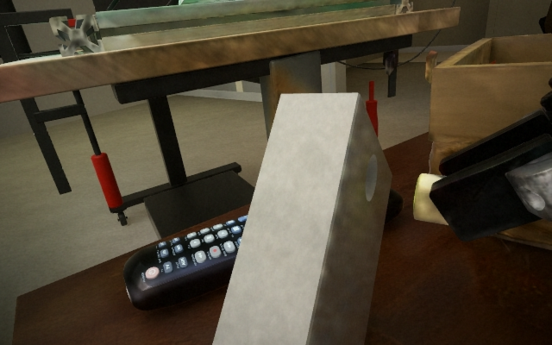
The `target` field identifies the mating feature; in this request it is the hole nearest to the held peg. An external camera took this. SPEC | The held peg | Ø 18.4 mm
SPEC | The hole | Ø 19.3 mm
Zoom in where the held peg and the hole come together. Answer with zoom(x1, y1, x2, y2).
zoom(340, 120, 460, 240)
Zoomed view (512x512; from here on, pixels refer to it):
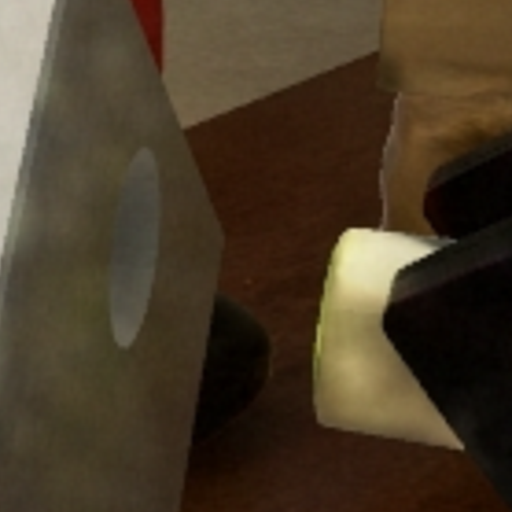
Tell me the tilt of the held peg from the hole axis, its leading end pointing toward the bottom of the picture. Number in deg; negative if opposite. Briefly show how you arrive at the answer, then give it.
Leading end at (326, 325)
10 mm back along its center line: (446, 342)
If it were straight, that would be at (446, 340)
The difference has a component of 2.2 px toward the bottom of the picture
At about 11.18 px/mm, that's 2.2 / 11.18 = 0.2 mm
Its tail end leans asin(0.2 / 10) = 1° that way, so its leading end points toward the top of the picture
Answer: -1
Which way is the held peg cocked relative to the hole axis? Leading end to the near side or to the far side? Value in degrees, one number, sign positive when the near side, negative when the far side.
+1
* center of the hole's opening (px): (135, 247)
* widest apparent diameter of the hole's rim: 201 px
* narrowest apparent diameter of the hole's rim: 46 px
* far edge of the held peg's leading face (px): (335, 324)
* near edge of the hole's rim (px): (111, 243)
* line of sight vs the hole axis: 77°
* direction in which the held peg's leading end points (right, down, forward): [-0.88, -0.12, 0.47]
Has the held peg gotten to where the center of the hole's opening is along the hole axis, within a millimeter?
no
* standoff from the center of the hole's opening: 17.2 mm
